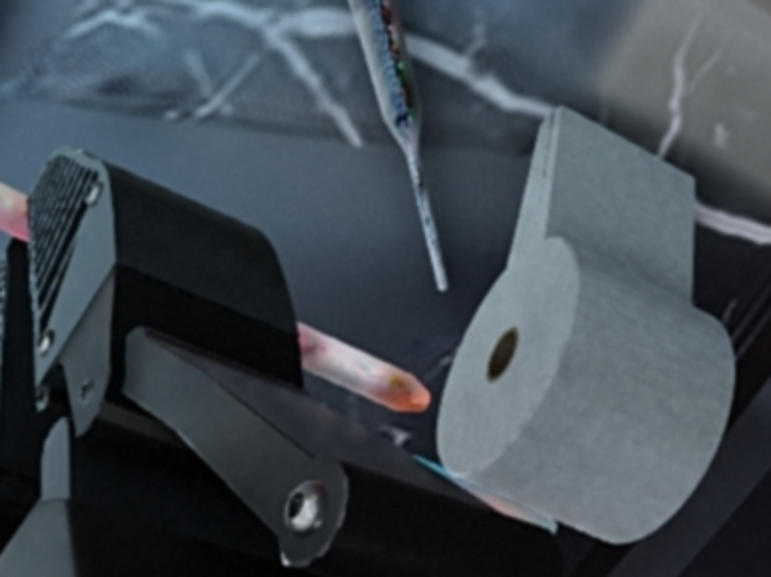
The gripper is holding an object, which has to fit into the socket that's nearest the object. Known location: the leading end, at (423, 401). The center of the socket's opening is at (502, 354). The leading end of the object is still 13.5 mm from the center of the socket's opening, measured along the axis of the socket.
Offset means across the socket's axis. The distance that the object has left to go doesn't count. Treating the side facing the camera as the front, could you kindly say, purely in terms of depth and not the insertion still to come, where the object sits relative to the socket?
In front of it
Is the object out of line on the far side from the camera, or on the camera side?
On the camera side, 6.7 mm.
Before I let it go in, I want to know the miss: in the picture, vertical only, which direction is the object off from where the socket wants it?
Down
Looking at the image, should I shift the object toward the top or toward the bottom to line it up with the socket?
Shift it toward the top of the image.
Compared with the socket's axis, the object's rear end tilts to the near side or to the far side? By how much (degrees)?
10 degrees to the near side
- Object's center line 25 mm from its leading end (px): (316, 353)
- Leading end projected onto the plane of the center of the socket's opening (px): (482, 427)
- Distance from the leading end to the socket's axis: 1.63 cm
